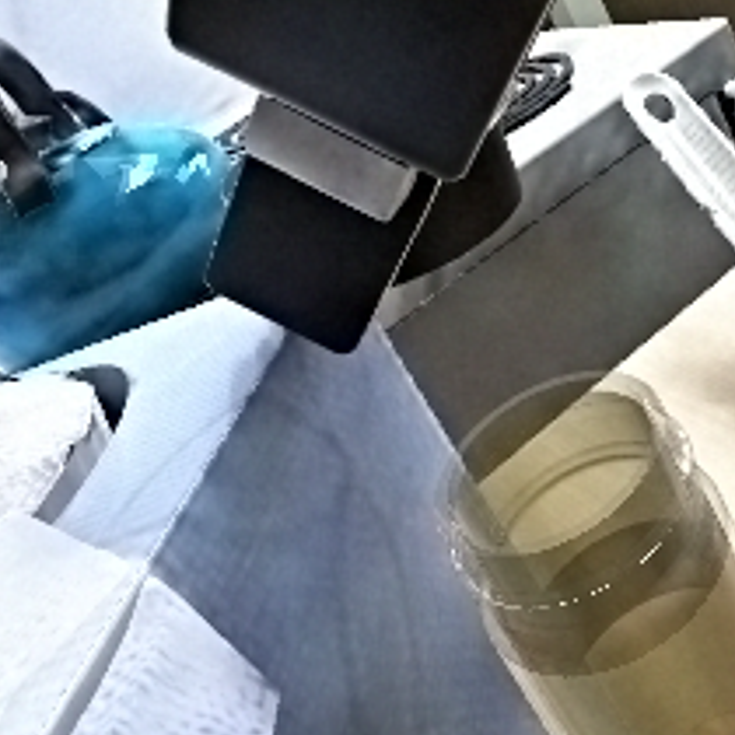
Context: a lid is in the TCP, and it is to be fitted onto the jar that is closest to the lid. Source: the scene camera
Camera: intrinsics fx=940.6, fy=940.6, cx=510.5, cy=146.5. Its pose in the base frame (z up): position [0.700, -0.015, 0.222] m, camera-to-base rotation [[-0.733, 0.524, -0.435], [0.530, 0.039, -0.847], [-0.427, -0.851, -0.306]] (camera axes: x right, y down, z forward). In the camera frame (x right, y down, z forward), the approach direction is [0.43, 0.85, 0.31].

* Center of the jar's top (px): (546, 454)
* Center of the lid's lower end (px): (391, 228)
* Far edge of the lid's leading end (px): (371, 188)
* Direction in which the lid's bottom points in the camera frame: [0.29, 0.90, 0.33]
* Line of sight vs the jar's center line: 55°
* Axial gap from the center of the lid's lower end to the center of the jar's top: 35.3 mm
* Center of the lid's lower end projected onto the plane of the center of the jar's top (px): (492, 408)
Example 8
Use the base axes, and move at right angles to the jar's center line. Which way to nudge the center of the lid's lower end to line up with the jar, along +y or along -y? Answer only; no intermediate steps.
+y
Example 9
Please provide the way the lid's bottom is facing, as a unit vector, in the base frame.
[0.12, -0.09, -0.99]
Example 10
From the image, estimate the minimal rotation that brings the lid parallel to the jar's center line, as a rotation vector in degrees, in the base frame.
[5, 7, 0]
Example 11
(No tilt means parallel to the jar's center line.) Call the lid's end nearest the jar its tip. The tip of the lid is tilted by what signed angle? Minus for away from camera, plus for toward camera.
-3°
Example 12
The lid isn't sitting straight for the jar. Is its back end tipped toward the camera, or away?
Toward
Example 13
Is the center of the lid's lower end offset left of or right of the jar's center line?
Left
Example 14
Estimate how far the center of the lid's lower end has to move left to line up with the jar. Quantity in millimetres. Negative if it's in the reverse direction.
-3.7
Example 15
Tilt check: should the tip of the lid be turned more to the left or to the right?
right
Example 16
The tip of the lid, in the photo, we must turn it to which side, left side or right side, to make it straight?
right
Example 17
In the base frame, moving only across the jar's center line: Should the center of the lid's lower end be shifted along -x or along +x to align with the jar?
+x
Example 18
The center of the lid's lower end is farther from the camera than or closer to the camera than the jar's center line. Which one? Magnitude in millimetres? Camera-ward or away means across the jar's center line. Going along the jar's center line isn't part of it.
Farther, 18.4 mm
